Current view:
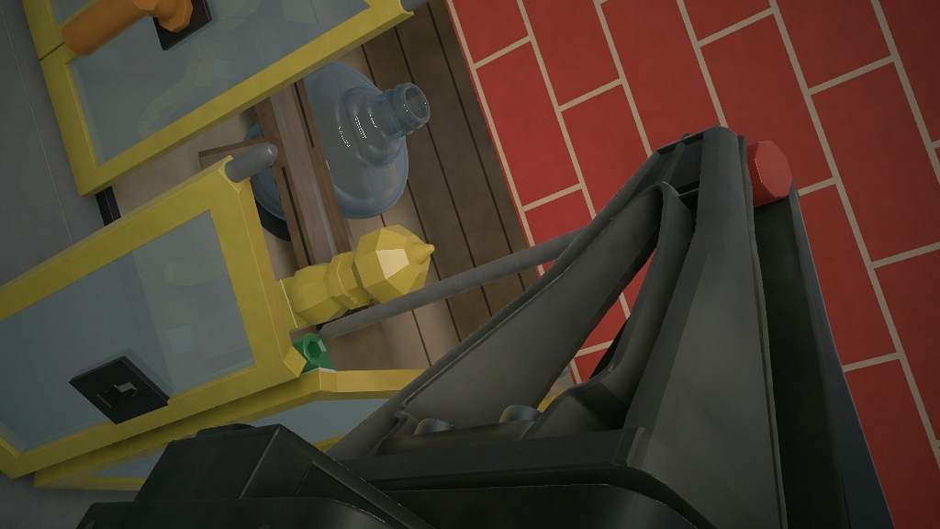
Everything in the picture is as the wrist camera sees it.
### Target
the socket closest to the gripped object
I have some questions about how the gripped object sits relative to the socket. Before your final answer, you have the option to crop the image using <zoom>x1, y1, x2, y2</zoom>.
<zoom>260, 270, 420, 430</zoom>
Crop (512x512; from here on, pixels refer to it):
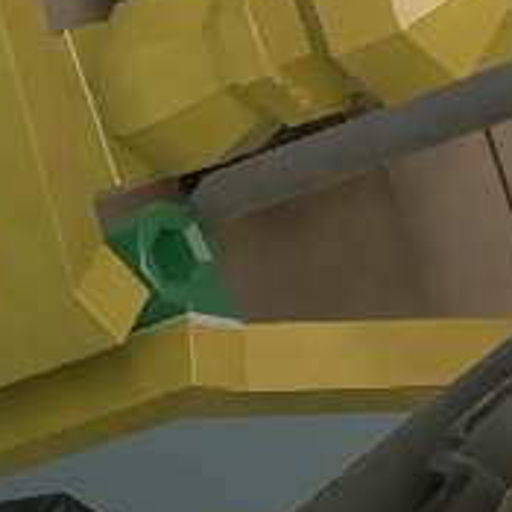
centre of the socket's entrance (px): (180, 253)
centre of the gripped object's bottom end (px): (194, 205)
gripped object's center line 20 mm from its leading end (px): (323, 158)
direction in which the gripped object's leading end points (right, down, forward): [-0.62, 0.24, 0.75]
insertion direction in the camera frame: [-0.79, 0.30, 0.54]
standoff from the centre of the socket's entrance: 1.9 mm
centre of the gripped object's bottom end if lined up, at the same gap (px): (196, 247)
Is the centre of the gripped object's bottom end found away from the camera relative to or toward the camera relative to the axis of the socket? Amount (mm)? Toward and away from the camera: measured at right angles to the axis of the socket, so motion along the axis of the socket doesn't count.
away, 1.5 mm
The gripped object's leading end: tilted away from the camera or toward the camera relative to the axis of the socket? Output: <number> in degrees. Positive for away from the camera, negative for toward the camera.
16
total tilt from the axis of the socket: 16°
